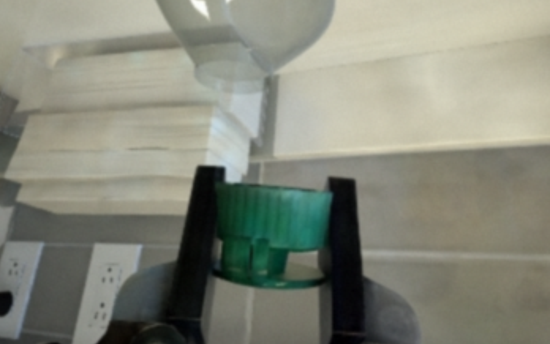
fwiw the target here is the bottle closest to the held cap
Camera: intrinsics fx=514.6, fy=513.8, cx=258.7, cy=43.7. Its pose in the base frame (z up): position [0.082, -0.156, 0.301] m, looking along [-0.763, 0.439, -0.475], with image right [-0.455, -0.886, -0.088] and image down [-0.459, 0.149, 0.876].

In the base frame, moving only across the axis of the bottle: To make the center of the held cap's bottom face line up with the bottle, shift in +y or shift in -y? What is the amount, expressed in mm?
16 mm +y
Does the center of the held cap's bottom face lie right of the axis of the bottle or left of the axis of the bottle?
right
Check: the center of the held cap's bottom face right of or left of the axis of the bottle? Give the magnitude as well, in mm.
14 mm right
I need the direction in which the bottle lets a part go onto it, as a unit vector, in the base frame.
[0.00, 0.00, -1.00]
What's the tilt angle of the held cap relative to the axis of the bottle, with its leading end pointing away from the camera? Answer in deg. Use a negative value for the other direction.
-14
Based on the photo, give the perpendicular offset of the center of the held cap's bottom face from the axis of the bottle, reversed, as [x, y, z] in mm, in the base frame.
[0.2, 15.8, 0.0]
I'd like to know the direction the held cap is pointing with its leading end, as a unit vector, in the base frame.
[0.21, -0.11, -0.97]
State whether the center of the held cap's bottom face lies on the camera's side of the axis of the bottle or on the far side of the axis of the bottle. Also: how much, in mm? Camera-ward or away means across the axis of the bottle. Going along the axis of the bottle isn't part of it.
8 mm to the camera's side
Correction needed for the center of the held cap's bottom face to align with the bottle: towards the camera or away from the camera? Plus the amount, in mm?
8 mm away
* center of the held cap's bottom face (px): [273, 186]
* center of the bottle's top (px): [234, 65]
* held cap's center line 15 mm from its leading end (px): [268, 250]
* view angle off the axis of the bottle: 64°
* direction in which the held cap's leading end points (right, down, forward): [0.09, -0.96, 0.25]
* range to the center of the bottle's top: 15.3 cm
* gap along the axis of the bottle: 36 mm
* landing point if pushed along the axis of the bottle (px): [283, 58]
